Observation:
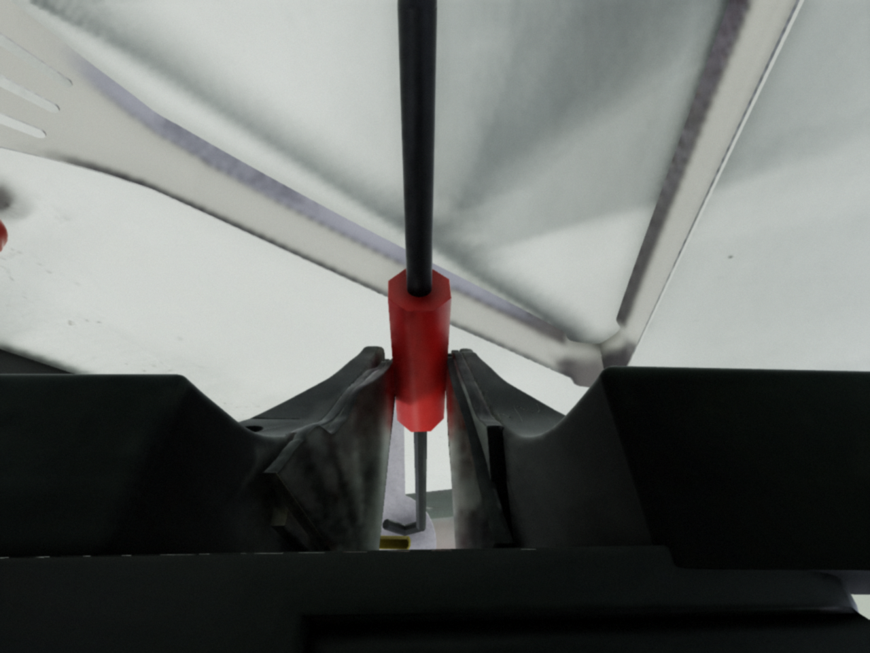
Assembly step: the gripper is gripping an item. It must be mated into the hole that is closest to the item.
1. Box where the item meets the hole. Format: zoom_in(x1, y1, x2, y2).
zoom_in(320, 450, 470, 600)
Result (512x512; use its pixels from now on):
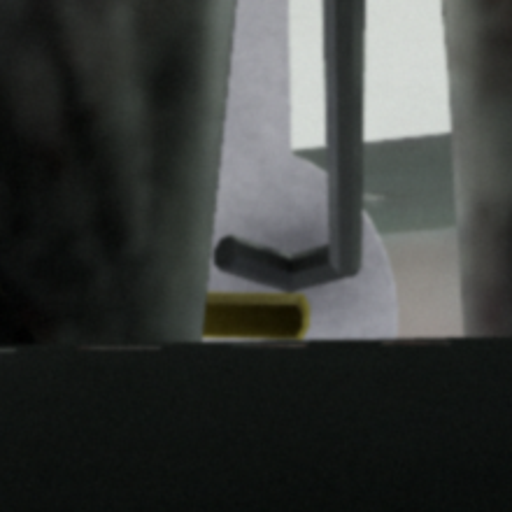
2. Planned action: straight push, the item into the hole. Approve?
No. Tilt the item's tail end 3° right and 10° down in the image, pivoting on its leading end. Roll it 3° clockwise, as seen from its tail end. Move the item 9.1 mm left and 3.0 mm down in the image. Then slide it straight in.
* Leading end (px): (292,279)
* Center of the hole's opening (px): (231,315)
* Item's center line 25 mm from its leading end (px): (287,215)
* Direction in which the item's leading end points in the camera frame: [-0.02, 0.66, 0.75]
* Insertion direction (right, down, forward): [-0.06, 0.51, 0.86]
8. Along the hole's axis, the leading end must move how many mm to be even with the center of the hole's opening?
Hard to tell from nearly end-on: probably 0 to 22 mm. A look from the side would settle it.
